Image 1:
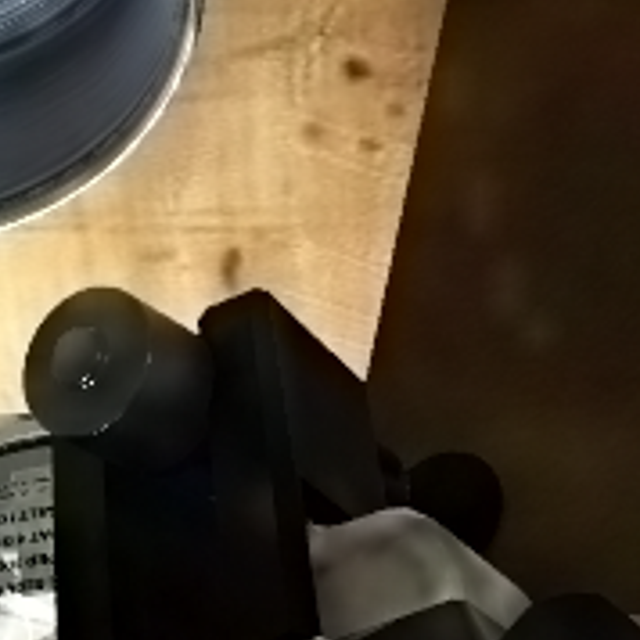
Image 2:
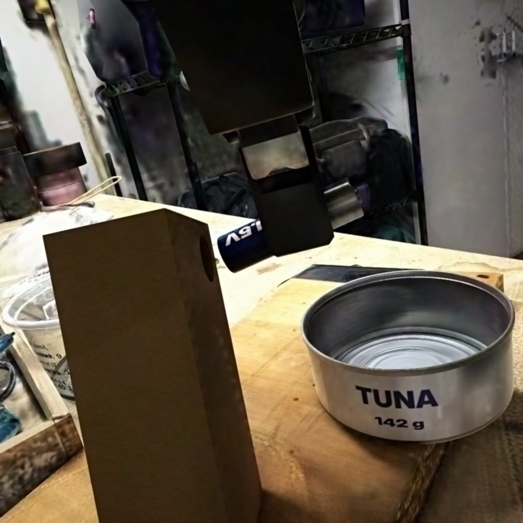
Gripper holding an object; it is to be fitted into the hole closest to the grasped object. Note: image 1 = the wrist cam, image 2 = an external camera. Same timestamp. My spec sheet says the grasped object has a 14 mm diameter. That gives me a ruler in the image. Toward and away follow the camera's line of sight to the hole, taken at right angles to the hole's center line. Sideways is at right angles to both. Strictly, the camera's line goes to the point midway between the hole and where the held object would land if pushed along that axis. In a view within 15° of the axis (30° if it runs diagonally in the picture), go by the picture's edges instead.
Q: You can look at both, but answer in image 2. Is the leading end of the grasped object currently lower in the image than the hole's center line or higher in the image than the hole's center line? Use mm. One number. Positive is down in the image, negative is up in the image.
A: +0.5
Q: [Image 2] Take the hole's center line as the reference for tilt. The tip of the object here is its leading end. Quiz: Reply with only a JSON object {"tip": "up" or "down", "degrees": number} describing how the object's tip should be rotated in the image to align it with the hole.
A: {"tip": "up", "degrees": 12.3}
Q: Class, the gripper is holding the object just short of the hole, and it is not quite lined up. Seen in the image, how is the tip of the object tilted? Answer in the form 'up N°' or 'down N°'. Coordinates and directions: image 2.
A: down 12.3°
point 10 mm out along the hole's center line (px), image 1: (387, 478)
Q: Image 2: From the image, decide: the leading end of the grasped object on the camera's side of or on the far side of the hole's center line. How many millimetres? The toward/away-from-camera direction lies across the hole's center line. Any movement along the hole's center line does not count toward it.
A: 7.3 mm to the far side
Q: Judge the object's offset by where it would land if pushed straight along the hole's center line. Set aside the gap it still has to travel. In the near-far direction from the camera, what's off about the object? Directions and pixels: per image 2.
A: It's too far from the camera.
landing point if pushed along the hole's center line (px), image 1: (381, 521)
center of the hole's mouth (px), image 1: (436, 518)
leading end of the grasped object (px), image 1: (355, 501)
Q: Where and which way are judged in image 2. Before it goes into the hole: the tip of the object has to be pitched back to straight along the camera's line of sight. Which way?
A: Toward the lens
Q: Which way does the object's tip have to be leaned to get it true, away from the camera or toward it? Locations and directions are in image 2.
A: Toward
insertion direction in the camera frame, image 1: [0.53, 0.60, 0.61]
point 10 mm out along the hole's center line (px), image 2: (235, 252)
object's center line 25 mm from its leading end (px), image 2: (290, 226)
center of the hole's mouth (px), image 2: (207, 258)
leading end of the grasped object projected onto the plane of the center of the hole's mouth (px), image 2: (211, 258)
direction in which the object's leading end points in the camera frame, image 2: [-0.89, 0.40, 0.20]
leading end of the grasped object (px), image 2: (226, 255)
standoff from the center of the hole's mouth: 5.3 mm
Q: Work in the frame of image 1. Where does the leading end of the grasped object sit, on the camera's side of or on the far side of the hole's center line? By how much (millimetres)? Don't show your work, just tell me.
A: 6.0 mm to the far side
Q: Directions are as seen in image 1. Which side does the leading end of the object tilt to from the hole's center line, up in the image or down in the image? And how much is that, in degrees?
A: 6.0 degrees up
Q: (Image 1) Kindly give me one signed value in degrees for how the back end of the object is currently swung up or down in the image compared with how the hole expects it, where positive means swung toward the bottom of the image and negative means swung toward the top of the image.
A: +6.0°
